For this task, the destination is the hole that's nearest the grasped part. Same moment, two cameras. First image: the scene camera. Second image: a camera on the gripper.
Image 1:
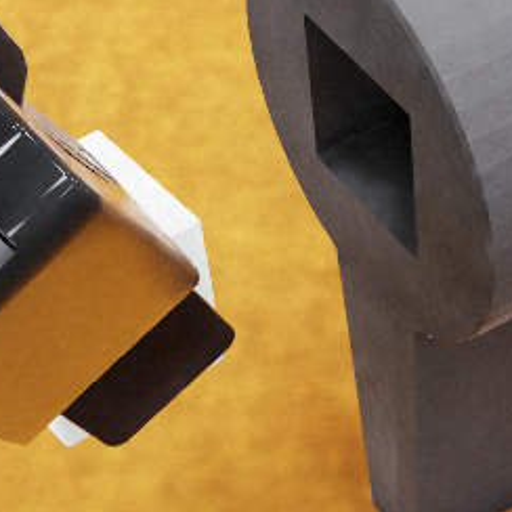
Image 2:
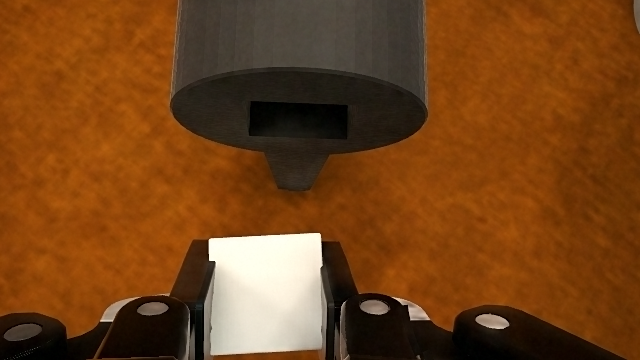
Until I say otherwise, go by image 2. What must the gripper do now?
Swing the grasped part's back end 4 deg left, pivoting on its leading end. Twist it 3 deg clockwise, as seen from its back end. Shift the grasped part 6.2 mm right and 8.8 mm to the near side. Then guide it straight in.
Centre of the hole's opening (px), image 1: (360, 136)
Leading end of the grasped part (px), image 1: (162, 244)
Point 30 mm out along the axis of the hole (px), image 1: (157, 231)
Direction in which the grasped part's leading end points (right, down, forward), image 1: [0.82, -0.46, 0.34]
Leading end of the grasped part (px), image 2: (269, 241)
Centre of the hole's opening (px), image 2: (299, 122)
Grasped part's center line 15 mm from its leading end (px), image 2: (271, 306)
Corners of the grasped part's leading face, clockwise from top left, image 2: (208, 238), (320, 232), (320, 244), (225, 249)
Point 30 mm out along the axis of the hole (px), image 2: (295, 251)
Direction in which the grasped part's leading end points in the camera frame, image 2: [-0.05, -0.98, 0.22]
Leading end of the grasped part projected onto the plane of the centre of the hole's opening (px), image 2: (273, 132)
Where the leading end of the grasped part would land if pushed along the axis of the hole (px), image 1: (339, 160)
